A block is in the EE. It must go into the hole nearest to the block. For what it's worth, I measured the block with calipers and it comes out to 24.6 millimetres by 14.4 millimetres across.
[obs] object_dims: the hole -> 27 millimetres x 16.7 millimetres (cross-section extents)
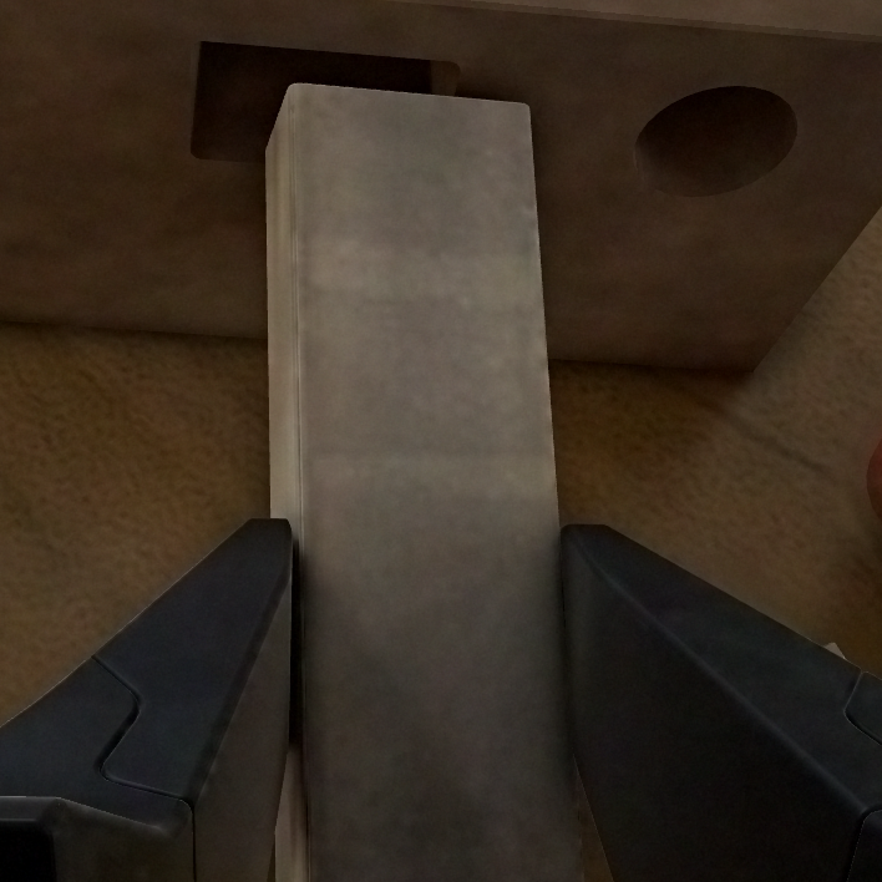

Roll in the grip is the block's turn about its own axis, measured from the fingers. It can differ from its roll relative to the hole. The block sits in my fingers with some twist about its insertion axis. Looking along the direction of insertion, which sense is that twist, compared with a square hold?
Clockwise
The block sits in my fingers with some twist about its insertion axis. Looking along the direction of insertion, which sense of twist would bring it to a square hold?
Counterclockwise
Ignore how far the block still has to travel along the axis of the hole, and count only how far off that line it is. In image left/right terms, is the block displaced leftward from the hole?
No
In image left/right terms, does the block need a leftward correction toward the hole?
Yes
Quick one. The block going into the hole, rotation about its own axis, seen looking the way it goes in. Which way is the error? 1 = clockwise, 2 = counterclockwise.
1
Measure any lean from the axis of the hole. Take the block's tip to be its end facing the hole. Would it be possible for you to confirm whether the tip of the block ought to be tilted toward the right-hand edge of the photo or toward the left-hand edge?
It ought to be tilted toward the right-hand edge.
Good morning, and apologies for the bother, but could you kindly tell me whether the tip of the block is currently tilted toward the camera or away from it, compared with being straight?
Toward
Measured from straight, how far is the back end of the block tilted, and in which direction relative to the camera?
15°, away from the camera
